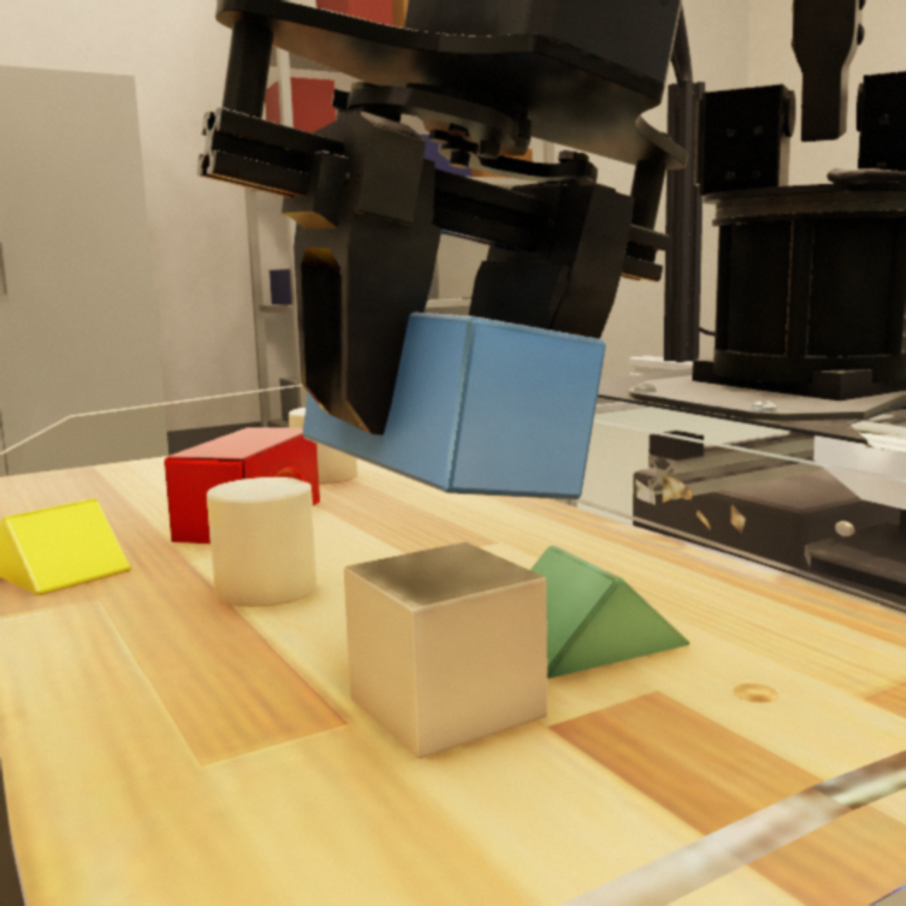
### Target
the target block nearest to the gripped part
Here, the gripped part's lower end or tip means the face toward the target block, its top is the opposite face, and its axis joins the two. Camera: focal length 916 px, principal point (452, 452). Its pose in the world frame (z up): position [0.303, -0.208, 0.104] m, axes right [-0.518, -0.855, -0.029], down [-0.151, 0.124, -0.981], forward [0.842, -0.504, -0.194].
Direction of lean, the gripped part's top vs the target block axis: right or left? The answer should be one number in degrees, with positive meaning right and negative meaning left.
10

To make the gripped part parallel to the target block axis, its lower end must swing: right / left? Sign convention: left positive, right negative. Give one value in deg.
-10

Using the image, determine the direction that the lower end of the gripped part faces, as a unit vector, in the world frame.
[0.01, 0.20, -0.98]

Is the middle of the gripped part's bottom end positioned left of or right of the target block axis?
Left

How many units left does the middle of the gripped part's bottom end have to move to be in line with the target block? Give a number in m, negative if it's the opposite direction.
-0.0021

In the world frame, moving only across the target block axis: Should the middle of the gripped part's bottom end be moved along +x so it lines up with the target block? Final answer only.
No

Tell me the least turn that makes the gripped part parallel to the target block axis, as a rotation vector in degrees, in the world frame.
[-11, 1, 0]

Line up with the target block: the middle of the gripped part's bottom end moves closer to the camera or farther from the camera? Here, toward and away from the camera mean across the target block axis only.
Closer

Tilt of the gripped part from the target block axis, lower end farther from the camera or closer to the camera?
Closer

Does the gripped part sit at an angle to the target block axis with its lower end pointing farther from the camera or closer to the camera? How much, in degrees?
Closer, 5 deg

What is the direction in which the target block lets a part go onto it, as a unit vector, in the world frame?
[0.00, 0.00, -1.00]

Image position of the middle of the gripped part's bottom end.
(427, 466)

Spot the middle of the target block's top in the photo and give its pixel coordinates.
(441, 570)

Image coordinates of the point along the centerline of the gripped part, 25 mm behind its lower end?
(446, 339)

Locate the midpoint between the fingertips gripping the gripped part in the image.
(424, 428)

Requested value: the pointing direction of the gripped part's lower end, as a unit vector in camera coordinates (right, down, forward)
[-0.14, 0.98, 0.10]

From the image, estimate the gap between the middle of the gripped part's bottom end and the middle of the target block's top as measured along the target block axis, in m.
0.0201 m

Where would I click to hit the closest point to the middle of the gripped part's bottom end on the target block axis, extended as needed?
(438, 470)

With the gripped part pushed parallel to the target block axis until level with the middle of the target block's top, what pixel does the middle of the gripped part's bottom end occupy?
(431, 564)
